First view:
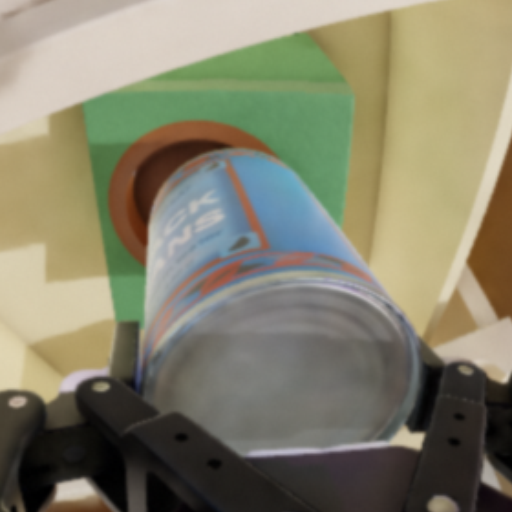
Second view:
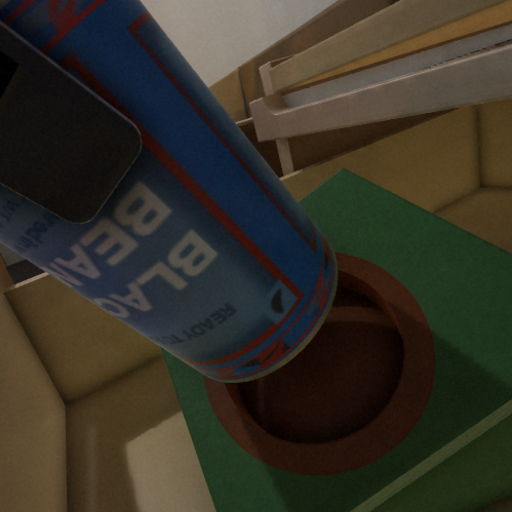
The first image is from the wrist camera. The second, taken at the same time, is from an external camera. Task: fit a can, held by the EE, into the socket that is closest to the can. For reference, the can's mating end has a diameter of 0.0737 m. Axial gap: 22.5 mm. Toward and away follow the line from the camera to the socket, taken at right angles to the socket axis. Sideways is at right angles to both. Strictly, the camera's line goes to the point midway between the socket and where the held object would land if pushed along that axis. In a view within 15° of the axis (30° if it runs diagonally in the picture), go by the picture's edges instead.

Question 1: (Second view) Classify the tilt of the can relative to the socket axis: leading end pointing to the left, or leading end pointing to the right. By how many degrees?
Right, 7.5°
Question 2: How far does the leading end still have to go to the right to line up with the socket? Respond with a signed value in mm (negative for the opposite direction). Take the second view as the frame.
3.9
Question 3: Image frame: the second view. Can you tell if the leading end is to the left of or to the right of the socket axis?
Left
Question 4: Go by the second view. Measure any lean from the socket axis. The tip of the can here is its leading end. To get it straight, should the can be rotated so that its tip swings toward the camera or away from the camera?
Away from the camera
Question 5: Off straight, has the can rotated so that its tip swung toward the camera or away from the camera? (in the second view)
Toward the camera
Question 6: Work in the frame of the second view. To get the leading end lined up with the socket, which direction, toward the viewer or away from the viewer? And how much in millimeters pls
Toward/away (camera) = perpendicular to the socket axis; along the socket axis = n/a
Toward, 16.7 mm
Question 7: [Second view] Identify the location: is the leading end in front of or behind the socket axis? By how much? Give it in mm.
Behind, 16.7 mm
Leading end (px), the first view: (233, 229)
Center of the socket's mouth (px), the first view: (201, 211)
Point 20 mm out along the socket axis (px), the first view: (196, 232)
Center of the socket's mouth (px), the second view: (299, 341)
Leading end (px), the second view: (252, 294)
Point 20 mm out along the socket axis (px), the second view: (283, 319)
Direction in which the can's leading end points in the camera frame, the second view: [0.65, 0.60, 0.46]
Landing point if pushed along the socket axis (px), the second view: (271, 319)
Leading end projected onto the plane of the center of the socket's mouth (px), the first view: (235, 205)
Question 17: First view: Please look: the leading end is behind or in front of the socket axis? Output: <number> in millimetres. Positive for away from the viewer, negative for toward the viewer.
-6.7
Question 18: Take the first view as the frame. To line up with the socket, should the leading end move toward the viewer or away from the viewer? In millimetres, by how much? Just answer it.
Away, 6.7 mm
